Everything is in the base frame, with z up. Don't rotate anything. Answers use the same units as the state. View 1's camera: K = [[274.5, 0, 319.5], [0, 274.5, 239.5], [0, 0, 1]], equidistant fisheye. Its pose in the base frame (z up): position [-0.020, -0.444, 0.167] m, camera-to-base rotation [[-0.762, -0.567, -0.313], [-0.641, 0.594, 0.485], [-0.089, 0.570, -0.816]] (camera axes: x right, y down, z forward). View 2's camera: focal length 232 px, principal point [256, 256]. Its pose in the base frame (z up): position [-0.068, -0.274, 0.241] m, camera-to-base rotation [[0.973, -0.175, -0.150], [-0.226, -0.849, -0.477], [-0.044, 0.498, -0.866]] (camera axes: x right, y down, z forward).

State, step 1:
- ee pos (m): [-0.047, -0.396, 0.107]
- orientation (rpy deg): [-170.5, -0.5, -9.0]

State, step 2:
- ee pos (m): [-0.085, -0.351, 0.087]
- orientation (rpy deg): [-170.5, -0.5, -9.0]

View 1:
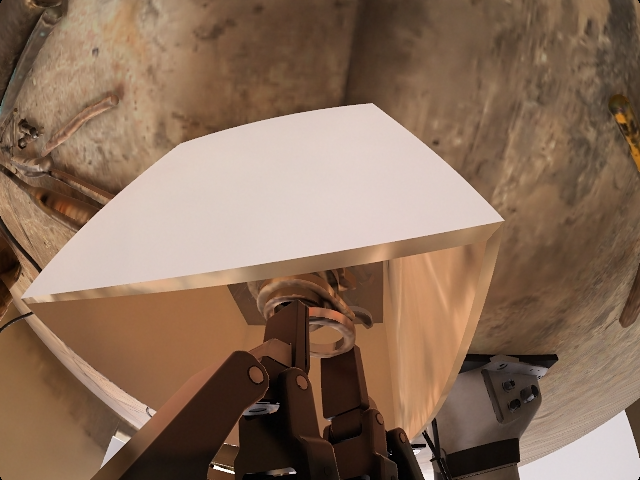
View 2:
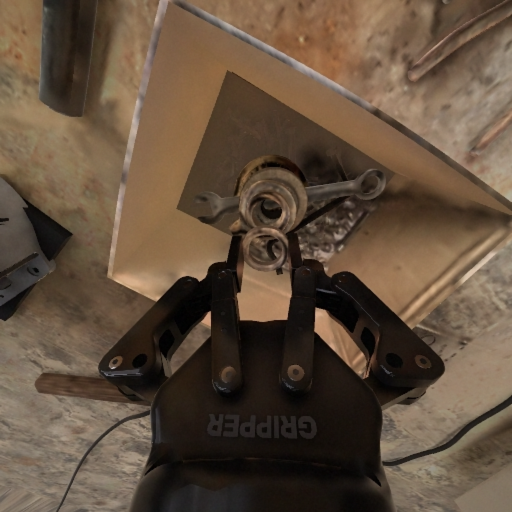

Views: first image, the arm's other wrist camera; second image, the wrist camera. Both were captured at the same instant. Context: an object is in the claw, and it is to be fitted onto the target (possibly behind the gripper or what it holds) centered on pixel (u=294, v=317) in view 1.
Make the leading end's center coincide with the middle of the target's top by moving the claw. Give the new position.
[-0.080, -0.332, 0.071]
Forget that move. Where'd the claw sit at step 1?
[-0.047, -0.396, 0.107]
